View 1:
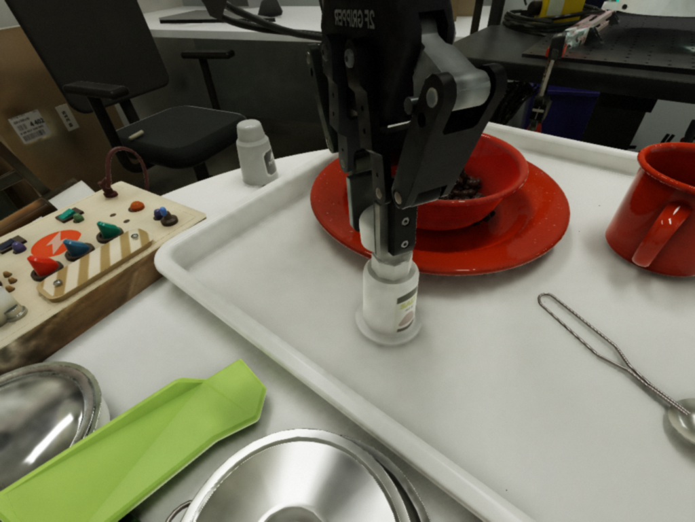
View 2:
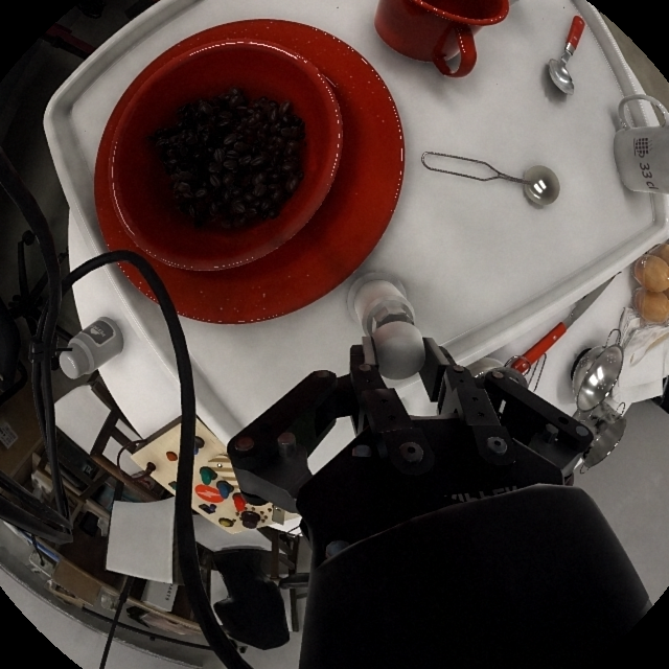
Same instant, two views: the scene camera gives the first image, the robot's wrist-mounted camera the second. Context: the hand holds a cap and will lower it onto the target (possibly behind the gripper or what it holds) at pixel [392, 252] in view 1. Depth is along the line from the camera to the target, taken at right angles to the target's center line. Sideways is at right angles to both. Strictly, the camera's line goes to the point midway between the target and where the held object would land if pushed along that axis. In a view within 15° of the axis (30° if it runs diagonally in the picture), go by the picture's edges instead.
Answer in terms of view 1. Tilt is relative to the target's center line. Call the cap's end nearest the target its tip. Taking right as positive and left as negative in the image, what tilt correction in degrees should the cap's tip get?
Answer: -10°

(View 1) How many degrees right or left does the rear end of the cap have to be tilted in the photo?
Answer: 10° right.

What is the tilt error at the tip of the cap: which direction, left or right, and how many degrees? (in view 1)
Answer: Right, 10°

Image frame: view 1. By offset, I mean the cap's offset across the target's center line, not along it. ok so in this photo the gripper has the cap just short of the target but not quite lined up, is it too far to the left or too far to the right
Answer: too far to the left

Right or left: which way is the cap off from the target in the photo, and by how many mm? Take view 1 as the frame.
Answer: Left, 4.2 mm

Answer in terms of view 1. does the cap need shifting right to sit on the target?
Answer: yes
